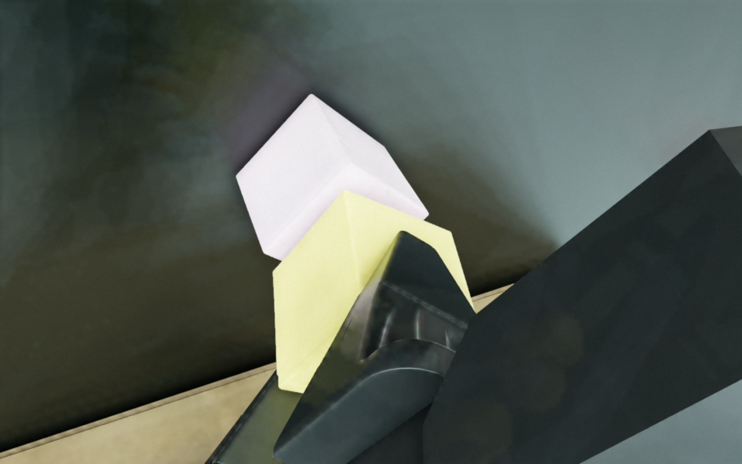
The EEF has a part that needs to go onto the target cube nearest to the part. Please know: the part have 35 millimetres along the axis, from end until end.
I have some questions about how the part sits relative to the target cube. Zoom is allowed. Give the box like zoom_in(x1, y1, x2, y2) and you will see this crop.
zoom_in(220, 100, 500, 380)
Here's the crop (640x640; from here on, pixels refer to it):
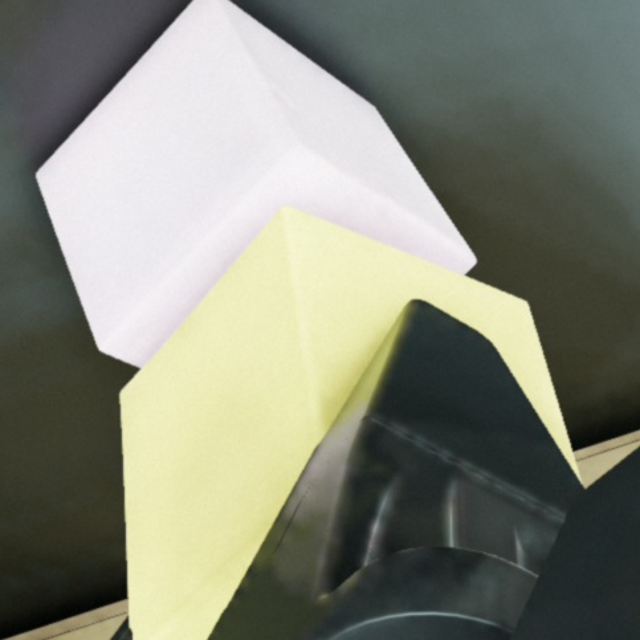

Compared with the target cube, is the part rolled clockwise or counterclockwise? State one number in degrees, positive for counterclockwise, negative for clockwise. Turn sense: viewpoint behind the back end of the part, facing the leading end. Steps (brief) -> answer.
Across its leading end, its midline runs from (194, 298) to (436, 385)
Matched to the target cube, that would run from (215, 278) to (414, 402)
So it's rolled about 13° counterclockwise
So: 13

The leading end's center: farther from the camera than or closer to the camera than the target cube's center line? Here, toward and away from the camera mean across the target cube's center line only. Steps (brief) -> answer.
Leading end at (321, 344), target cube at (296, 306)
Gap along the axis ≈ 8.8 mm
Pushed straight on, it lands at (296, 294)
Its miss has a component of 10.7 px closer to the camera
Scale that way ≈ 5.59 px/mm
Offset = 10.7 / 5.59 = 1.9 mm
So: closer

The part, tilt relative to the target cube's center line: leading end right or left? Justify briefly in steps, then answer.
Leading end at (321, 344)
10 mm back along its center line: (333, 412)
If it were straight, that would be at (353, 405)
The difference has a component of 21.0 px left
At about 9.01 px/mm, that's 21.0 / 9.01 = 2.3 mm
Its back end leans asin(2.3 / 10) = 13° that way, so its leading end points right
So: right

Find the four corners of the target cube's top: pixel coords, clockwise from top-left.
(300, 142), (482, 263), (294, 439), (94, 353)

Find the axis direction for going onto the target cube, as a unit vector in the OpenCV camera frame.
[-0.36, -0.66, 0.66]
